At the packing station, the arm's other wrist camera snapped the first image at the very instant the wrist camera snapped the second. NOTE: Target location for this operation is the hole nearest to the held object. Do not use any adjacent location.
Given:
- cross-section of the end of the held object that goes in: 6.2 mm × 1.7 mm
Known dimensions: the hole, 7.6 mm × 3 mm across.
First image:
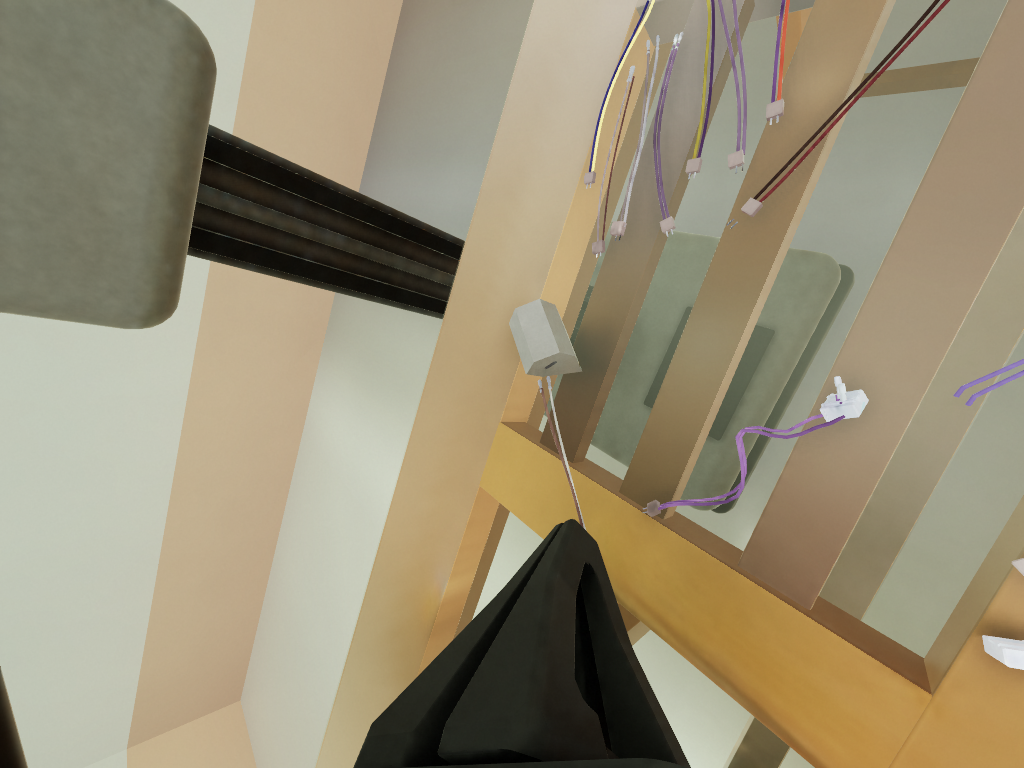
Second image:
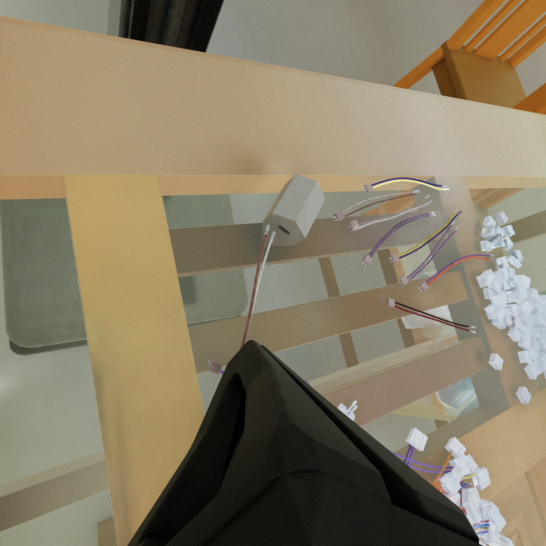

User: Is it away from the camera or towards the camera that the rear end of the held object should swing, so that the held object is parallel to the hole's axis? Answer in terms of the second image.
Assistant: away
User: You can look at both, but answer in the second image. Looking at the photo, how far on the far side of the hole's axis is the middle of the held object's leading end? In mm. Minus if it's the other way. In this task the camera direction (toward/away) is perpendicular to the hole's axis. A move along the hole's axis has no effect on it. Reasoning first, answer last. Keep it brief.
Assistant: The second image: leading end at x=271, y=228, hole at x=283, y=230
The first image: leading end at x=543, y=378, hole at x=550, y=365
Let g be the gap along the axis, d the offset away from the second image's camera, and s the offset to the right in the second image
s ≈ -5.9 mm
In the second image it looks 2.4 mm out along the axis: 0.84 g + 0.55 d + 0.01 s = 2.4
In the first image it looks -5.1 mm across the axis (right is positive): 0.7 d + 0.71 s = -5.1
Solving: g = 3.8 mm, d = -1.3 mm
Answer: -1.3
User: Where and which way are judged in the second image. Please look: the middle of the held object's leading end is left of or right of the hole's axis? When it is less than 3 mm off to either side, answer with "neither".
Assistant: left
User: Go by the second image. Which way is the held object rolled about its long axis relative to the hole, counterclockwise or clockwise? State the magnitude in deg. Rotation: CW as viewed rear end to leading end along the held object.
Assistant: clockwise, 17°
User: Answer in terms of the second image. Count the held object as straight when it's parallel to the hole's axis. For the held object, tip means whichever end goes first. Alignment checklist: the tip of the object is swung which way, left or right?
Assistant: left
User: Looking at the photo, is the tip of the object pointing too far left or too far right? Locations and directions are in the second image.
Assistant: It's pointing too far left.
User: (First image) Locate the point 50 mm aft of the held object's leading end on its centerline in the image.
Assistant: x=566, y=473
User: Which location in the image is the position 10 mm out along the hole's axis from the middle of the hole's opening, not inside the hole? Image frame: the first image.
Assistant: x=557, y=384
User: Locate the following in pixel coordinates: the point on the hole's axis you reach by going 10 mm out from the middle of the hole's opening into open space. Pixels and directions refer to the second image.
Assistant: x=275, y=244
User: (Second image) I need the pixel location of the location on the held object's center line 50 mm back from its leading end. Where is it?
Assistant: x=250, y=305
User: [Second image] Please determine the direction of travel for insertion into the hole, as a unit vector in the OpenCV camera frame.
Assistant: [0.42, -0.79, 0.44]
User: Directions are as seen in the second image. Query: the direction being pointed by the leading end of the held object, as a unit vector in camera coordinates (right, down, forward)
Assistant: [0.17, -0.73, 0.66]
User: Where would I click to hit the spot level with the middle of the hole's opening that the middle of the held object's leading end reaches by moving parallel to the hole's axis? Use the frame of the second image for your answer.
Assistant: x=274, y=223
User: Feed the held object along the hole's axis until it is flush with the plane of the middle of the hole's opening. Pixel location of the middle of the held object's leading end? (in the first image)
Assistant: x=541, y=371
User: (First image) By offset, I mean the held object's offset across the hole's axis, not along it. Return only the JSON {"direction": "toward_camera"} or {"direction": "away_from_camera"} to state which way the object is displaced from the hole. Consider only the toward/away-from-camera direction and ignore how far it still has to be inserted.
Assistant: {"direction": "away_from_camera"}
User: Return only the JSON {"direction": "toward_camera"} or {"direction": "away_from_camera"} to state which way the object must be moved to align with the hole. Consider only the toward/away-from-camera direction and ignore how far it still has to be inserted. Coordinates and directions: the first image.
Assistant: {"direction": "toward_camera"}
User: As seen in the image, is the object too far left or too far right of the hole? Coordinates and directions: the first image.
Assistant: Too far left
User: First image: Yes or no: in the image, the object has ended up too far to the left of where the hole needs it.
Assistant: Yes
